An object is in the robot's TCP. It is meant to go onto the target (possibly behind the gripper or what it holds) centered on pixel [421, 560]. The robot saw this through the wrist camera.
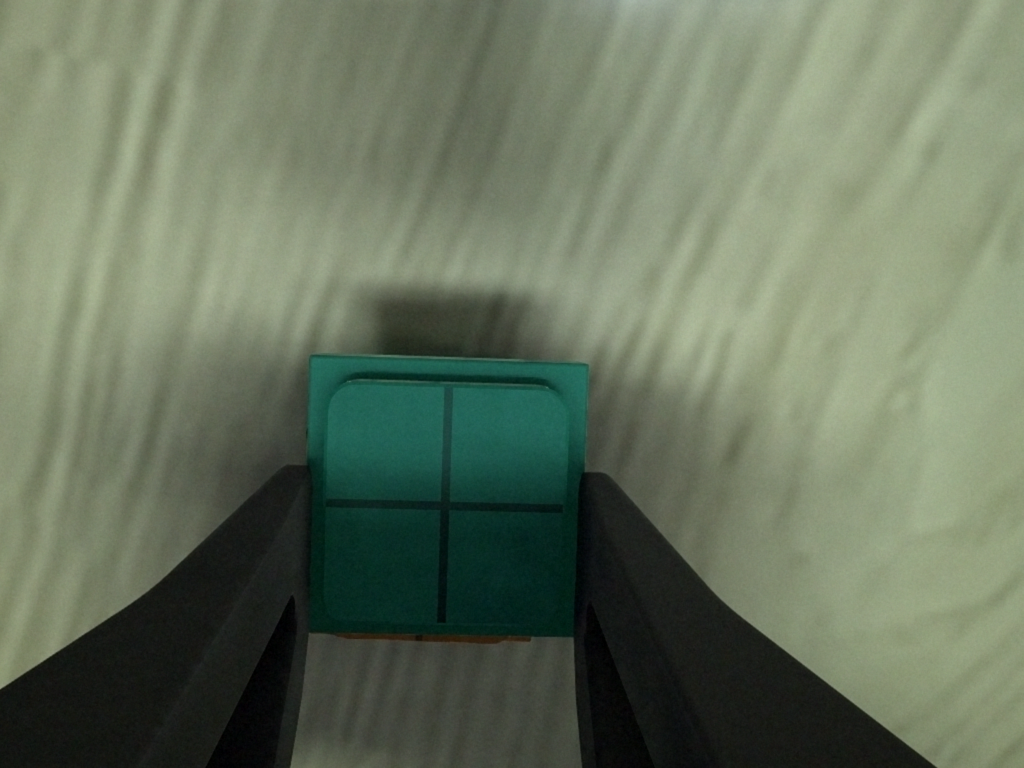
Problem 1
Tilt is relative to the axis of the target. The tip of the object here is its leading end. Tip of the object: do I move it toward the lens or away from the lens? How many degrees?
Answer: Toward the lens, 19°

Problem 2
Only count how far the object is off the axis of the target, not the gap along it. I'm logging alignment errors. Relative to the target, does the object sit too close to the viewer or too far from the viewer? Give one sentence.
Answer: It sits too close to the viewer.

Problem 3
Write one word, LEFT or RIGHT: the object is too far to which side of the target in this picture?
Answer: RIGHT

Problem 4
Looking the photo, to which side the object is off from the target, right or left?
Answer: Right

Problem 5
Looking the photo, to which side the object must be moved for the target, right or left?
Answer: Left
